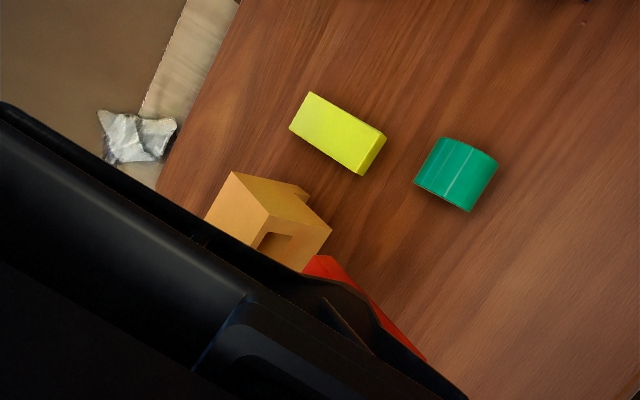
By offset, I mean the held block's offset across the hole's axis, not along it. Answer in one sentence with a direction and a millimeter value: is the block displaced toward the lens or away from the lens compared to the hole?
It is displaced 8.3 mm away from the lens.

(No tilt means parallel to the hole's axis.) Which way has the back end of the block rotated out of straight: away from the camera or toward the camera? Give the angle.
Away from the camera, 6°

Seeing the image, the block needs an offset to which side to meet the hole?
The left
